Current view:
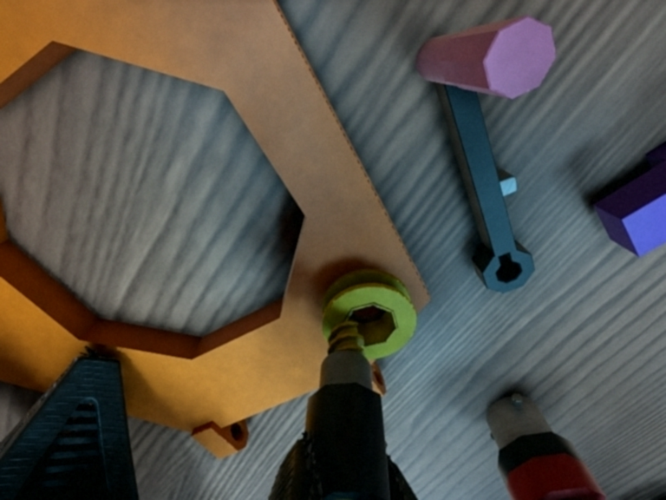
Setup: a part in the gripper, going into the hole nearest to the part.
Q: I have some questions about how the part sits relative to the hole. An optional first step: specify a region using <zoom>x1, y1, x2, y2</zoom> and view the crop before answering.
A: <zoom>250, 250, 480, 480</zoom>
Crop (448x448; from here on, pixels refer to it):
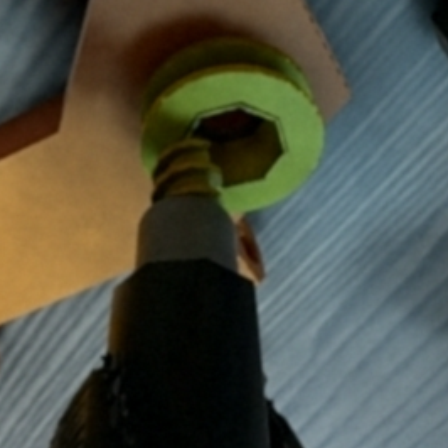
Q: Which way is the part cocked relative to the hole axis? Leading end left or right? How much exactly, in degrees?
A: 4 deg right
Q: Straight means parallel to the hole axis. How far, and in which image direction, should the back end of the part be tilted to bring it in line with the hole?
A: 4° to the right
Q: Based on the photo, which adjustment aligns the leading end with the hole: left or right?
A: right
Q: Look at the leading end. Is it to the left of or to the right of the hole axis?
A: left
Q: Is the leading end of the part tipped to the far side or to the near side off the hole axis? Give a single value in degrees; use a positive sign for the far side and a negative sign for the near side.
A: -5
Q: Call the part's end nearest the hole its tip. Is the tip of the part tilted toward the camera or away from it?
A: toward
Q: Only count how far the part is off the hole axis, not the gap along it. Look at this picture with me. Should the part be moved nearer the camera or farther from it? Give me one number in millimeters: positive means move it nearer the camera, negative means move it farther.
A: -1.4 mm
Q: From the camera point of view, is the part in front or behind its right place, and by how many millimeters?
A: In front, 1.4 mm
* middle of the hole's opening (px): (232,148)
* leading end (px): (187,156)
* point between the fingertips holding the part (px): (171,414)
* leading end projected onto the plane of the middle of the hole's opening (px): (186,148)
